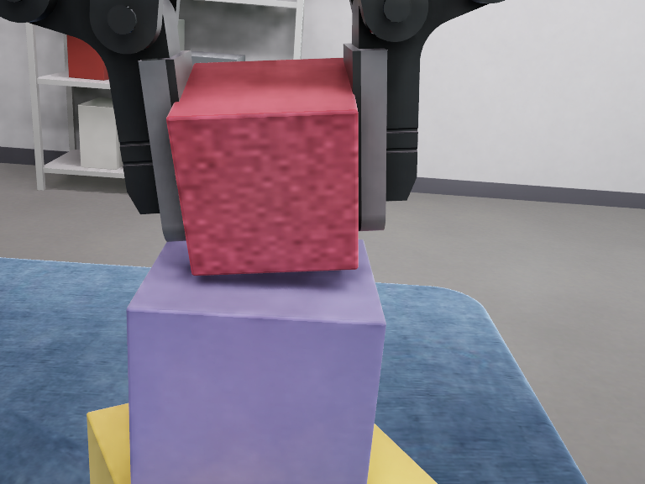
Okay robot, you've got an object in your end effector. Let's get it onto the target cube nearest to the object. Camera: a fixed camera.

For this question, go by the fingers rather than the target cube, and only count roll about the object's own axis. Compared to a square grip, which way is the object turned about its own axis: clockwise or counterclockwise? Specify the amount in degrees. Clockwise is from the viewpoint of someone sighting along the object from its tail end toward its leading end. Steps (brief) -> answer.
Across its leading end, its midline runs from (202,234) to (353,228)
Square in the fingers, that would run from (202,235) to (353,227)
So it's rolled about 2° clockwise
=> clockwise, 2°

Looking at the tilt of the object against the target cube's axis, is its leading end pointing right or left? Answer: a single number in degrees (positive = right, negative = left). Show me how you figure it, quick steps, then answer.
Leading end at (278,231)
30 mm back along its center line: (268,106)
If it were straight, that would be at (285,99)
The difference has a component of 16.7 px left
At about 4.76 px/mm, that's 16.7 / 4.76 = 3.5 mm
Its tail end leans asin(3.5 / 30) = 7° that way, so its leading end points right
=> +7

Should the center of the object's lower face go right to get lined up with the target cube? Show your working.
Leading end at (278,231), target cube at (264,267)
Gap along the axis ≈ 7.3 mm
Pushed straight on, it lands at (276,260)
Its miss has a component of 11.1 px right
Scale that way ≈ 4.34 px/mm
Offset = 11.1 / 4.34 = 2.6 mm
=> no

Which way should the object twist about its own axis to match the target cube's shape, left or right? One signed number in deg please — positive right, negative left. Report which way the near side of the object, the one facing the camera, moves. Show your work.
Across its leading end, its midline runs from (202,234) to (353,228)
Matched to the target cube, that would run from (202,234) to (353,228)
So it's rolled about 0°
=> 0

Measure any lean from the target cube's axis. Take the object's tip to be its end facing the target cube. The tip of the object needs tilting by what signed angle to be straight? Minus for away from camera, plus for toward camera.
+12°

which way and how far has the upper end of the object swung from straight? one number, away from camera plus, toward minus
-12°

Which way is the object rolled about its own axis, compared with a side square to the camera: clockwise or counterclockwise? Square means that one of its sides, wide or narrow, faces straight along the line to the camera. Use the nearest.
clockwise

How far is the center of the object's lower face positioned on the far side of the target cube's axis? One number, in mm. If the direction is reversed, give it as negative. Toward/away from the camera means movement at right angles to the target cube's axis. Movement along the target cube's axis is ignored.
+4.7
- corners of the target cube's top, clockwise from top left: (174,226), (364,238), (388,323), (124,308)
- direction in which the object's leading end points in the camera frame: [0.03, 0.85, 0.52]
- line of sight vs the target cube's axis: 68°
